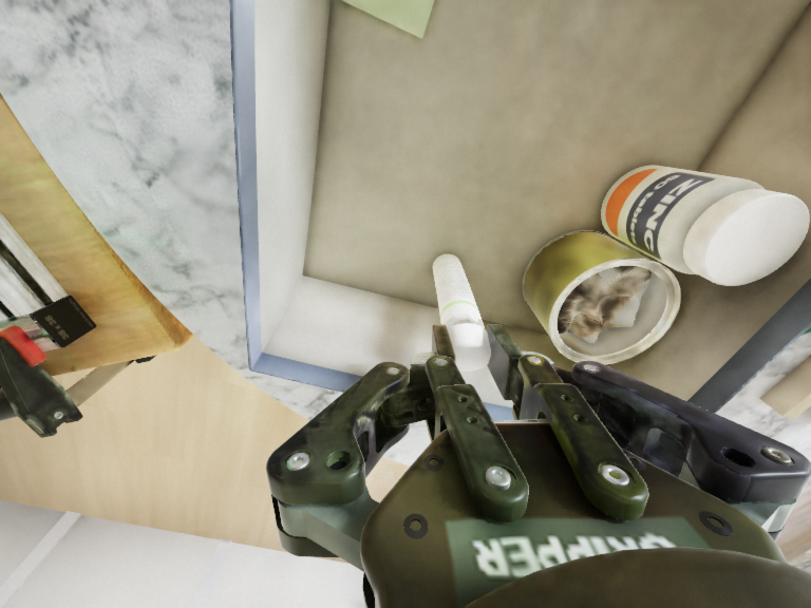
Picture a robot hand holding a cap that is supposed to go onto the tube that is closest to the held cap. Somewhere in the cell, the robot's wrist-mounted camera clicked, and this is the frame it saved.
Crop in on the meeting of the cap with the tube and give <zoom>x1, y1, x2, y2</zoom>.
<zoom>400, 270, 510, 380</zoom>
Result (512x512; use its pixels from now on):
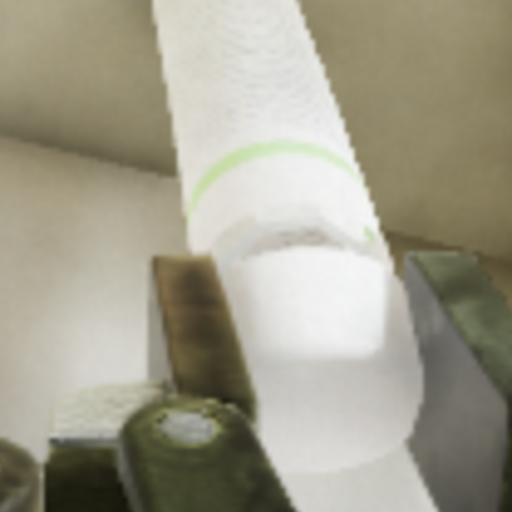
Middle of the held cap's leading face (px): [300, 316]
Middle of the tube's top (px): [294, 283]
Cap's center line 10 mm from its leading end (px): [311, 386]
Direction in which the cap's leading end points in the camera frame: [0.01, -0.70, 0.72]
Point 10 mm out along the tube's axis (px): [307, 332]
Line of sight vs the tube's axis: 35.0°
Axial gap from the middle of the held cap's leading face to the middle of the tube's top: 10.6 mm
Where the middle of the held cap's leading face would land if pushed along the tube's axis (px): [287, 265]
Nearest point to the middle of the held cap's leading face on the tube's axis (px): [308, 335]
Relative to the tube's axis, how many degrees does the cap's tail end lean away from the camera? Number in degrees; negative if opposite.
14.4
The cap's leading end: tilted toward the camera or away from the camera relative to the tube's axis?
Toward
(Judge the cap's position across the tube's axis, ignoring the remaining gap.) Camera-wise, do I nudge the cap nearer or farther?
farther
